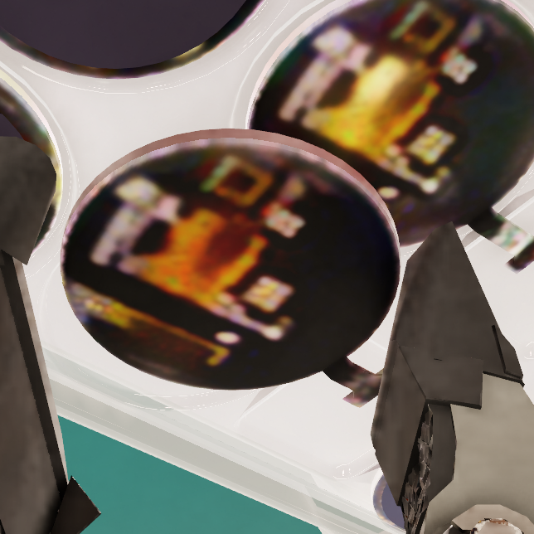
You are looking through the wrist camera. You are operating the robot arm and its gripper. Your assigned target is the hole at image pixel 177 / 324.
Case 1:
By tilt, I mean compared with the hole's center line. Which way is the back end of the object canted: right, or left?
It's canted left.

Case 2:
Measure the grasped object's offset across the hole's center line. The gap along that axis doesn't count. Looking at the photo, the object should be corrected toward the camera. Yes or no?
No

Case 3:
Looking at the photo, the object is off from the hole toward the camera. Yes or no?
Yes

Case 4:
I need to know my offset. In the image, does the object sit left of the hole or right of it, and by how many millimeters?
Right of it, 9 mm
